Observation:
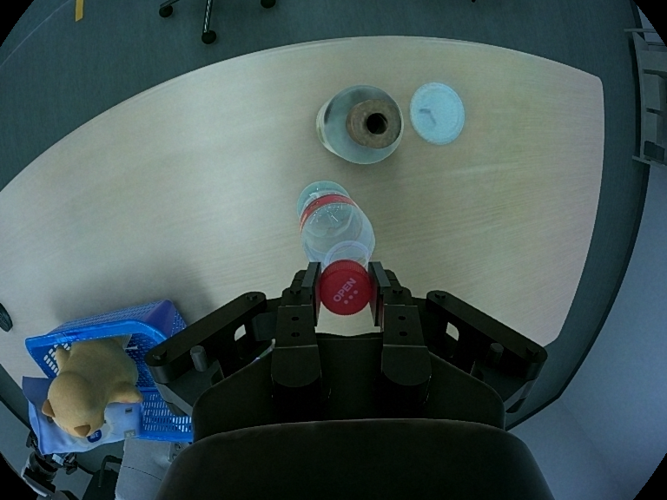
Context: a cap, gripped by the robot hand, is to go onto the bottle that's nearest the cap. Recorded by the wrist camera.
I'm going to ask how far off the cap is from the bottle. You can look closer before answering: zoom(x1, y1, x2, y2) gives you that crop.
zoom(270, 210, 390, 330)
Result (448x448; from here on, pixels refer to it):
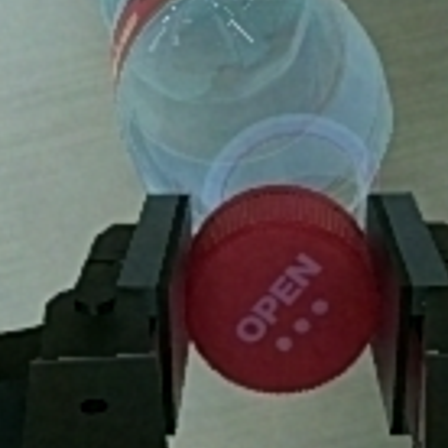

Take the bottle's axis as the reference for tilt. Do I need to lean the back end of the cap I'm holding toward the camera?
No.

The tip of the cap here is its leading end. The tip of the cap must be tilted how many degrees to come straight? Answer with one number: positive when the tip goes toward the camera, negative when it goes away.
+12°

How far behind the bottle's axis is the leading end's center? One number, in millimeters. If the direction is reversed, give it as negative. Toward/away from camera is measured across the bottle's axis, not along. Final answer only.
-2.3

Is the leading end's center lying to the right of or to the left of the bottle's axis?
Left

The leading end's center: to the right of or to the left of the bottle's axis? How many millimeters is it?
Left, 6.4 mm

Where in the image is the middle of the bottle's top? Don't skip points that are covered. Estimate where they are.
(292, 199)

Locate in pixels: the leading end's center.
(279, 271)

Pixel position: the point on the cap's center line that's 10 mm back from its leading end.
(280, 299)

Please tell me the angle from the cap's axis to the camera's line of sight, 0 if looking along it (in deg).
24°

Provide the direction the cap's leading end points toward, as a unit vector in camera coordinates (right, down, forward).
[0.02, -0.29, 0.96]

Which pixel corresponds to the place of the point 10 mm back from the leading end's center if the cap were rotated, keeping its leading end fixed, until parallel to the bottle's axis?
(292, 307)

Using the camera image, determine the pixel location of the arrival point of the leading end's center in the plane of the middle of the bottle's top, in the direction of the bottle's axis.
(254, 202)
